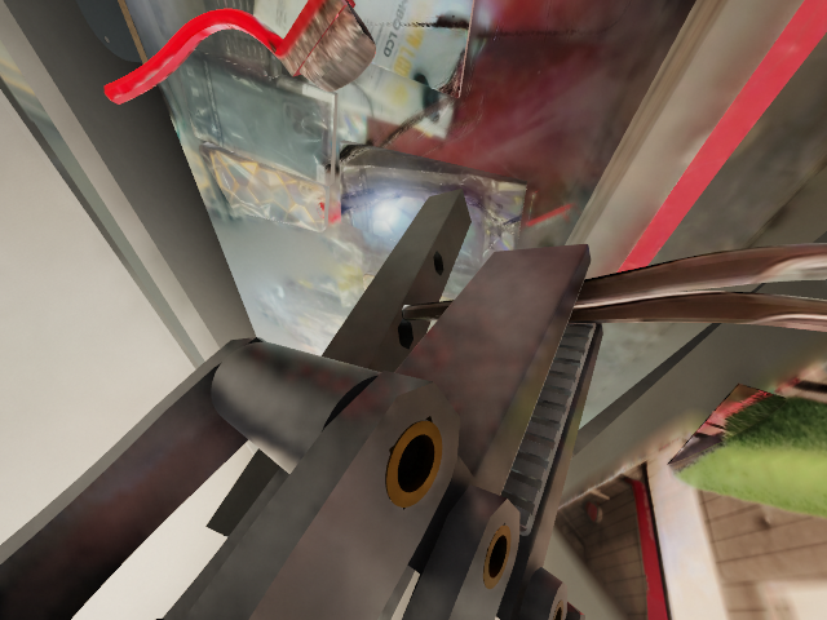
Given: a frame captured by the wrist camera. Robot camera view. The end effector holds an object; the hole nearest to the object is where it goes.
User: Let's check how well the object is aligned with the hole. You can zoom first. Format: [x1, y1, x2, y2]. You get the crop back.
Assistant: [360, 240, 490, 370]
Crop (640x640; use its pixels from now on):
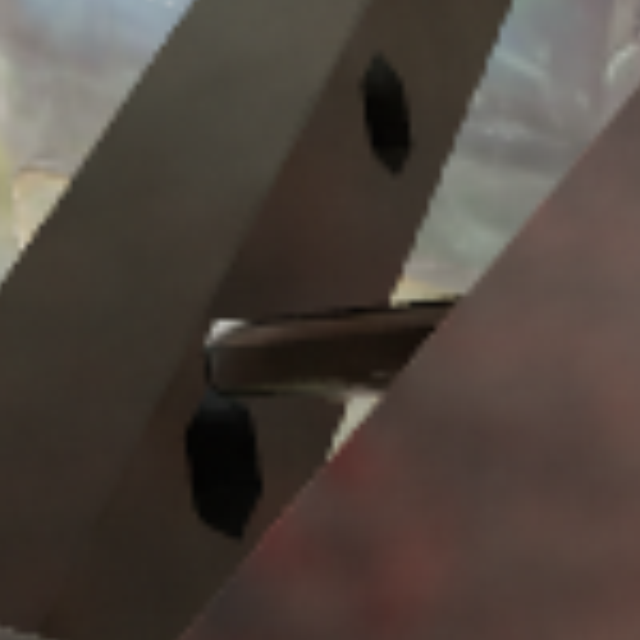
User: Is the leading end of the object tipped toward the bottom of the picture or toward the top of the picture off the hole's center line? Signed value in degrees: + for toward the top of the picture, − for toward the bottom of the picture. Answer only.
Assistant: 1
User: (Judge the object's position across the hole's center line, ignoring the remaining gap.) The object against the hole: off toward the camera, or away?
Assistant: toward the camera
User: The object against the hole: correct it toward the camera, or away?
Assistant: away
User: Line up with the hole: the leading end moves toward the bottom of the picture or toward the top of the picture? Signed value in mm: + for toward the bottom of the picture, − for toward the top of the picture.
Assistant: 7
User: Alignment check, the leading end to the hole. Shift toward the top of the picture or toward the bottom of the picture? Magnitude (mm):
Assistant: Down, 7 mm
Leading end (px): (221, 359)
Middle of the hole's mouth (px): (224, 463)
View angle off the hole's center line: 60 deg
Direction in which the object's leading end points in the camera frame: [-0.83, 0.05, 0.55]
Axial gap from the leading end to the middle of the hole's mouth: 2 mm
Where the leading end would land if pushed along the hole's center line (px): (202, 361)
